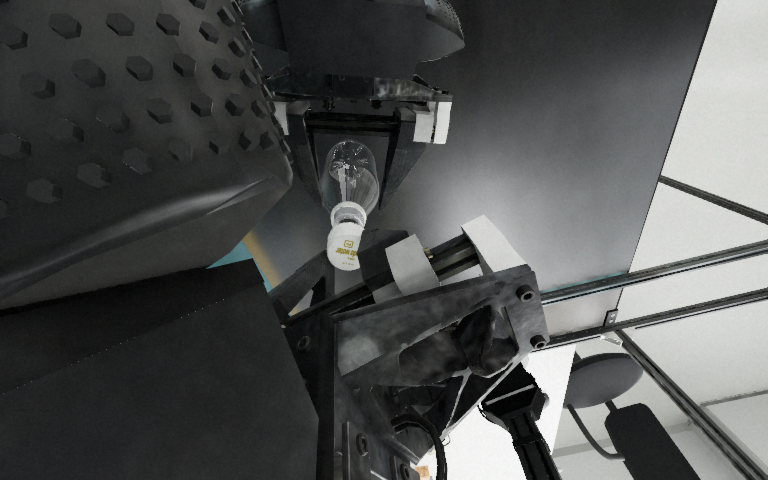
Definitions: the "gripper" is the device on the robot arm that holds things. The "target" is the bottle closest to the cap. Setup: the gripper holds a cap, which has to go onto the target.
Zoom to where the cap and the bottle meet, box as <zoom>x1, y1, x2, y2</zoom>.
<zoom>300, 190, 400, 290</zoom>
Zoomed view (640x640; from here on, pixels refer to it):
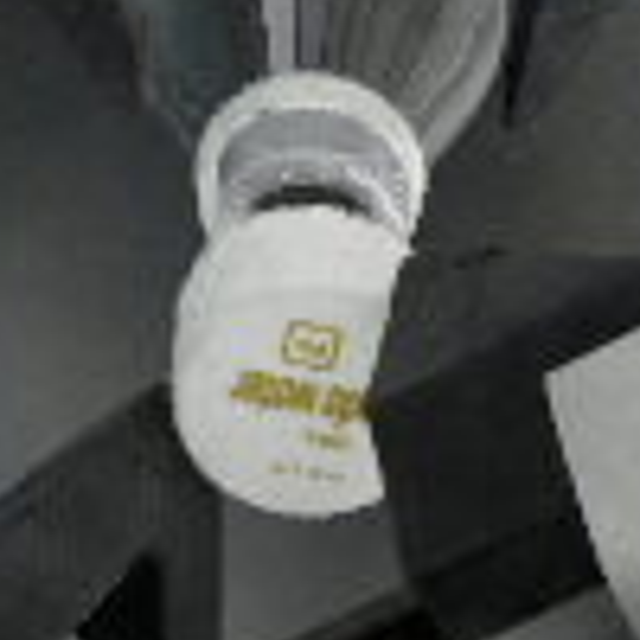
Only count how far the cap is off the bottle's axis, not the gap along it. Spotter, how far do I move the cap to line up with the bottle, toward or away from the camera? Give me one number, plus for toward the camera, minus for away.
-7.3 mm
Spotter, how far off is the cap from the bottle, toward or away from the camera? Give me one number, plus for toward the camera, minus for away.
+7.3 mm
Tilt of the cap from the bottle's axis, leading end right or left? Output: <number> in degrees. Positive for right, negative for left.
-1
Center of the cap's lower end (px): (310, 323)
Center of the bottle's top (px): (307, 257)
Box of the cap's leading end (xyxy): [176, 203, 442, 435]
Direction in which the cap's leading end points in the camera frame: [-0.12, -0.48, 0.87]
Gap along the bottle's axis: 0.0273 m
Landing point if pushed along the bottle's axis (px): (314, 208)
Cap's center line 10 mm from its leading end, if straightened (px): (308, 372)
